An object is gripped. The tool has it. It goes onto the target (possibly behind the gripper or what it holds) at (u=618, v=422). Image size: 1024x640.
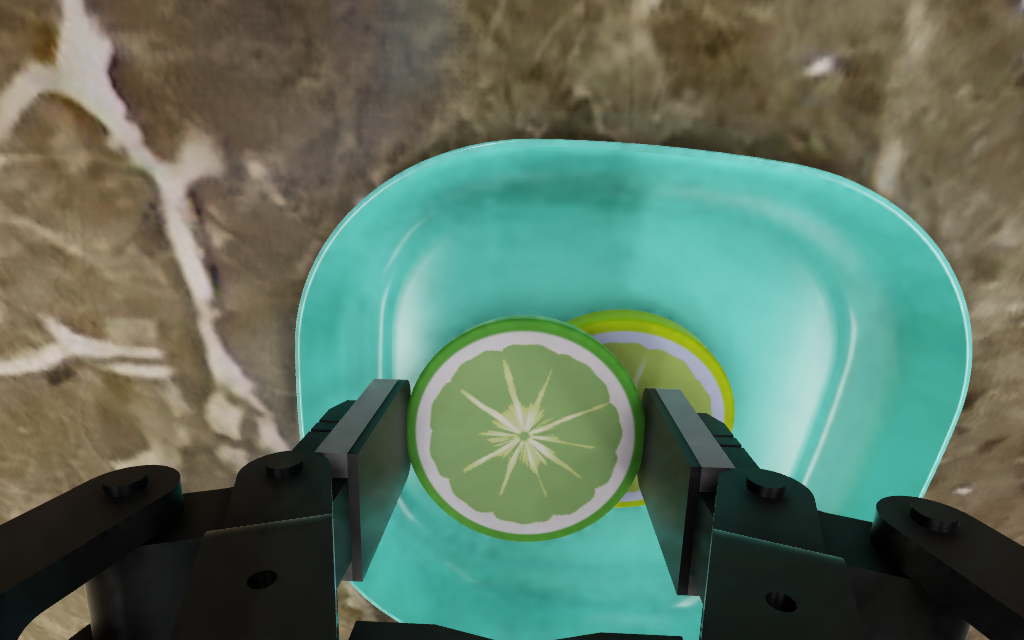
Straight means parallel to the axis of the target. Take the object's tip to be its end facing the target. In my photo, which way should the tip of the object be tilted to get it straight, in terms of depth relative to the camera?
Toward the camera
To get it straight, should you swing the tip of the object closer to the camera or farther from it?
closer
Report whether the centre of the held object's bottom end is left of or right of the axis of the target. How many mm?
21.0 mm left
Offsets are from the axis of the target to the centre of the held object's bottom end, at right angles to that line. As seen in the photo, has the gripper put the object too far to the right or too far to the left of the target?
It has put it too far to the left.
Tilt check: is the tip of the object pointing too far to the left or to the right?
left
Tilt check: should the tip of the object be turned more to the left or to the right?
right
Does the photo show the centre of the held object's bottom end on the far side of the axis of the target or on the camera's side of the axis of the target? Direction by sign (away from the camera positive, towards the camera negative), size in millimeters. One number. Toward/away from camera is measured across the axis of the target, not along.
-4.5
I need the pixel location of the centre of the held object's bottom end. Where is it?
(525, 420)
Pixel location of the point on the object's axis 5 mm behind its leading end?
(524, 430)
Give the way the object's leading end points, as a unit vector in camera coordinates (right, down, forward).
[0.05, -0.23, 0.97]
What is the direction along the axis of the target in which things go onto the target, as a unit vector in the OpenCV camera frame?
[0.08, -0.42, 0.90]
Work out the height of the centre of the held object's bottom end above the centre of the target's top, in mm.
5.1
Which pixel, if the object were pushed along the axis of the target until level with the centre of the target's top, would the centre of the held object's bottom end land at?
(526, 407)
